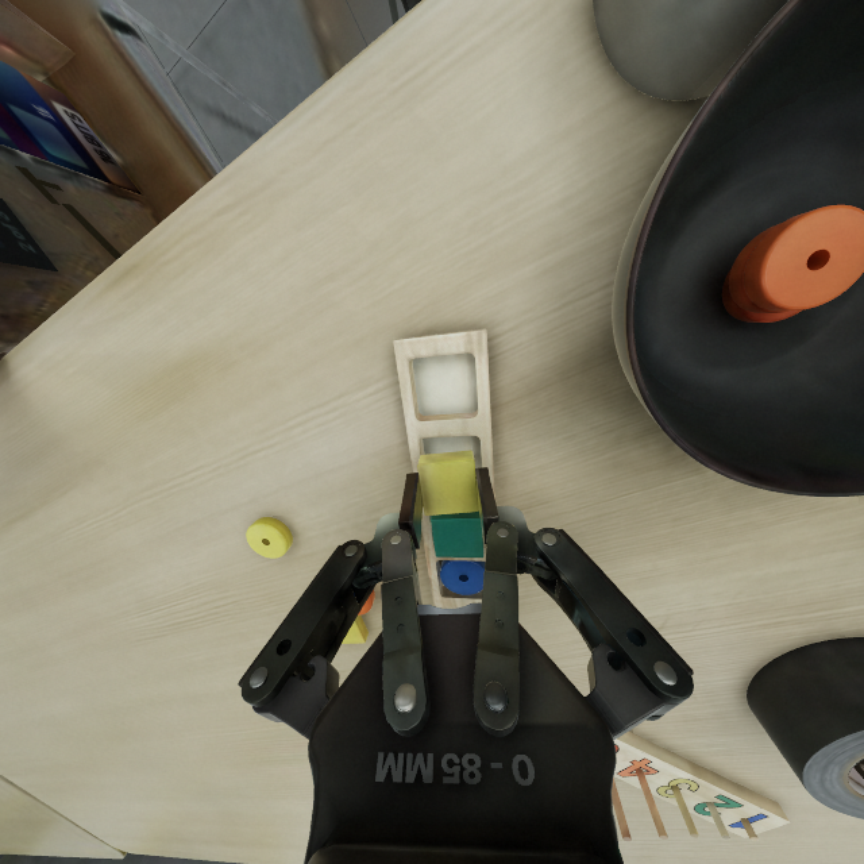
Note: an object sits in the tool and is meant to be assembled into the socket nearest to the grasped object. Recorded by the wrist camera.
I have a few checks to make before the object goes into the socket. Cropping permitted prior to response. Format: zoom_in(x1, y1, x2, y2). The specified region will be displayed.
zoom_in(380, 410, 520, 550)
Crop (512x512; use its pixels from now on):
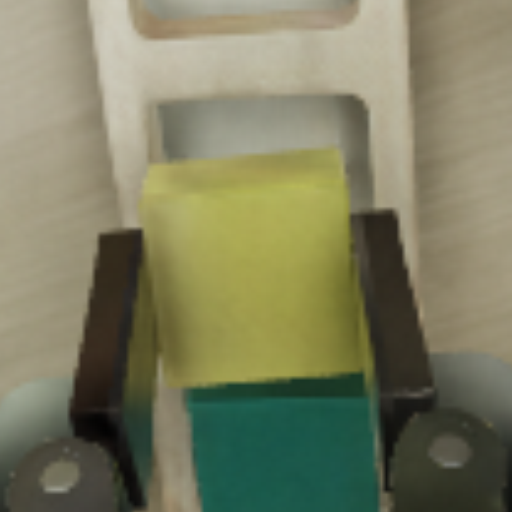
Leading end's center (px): (253, 243)
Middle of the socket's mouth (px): (263, 198)
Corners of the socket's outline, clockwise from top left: (141, 103), (368, 91), (380, 290), (168, 294)
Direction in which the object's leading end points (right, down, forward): [0.06, -0.28, 0.96]
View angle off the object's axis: 25°
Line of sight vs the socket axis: 28°
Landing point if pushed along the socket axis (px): (261, 200)
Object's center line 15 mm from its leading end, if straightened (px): (245, 292)
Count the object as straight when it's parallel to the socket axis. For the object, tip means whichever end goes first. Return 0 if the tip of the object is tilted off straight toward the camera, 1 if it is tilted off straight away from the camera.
1
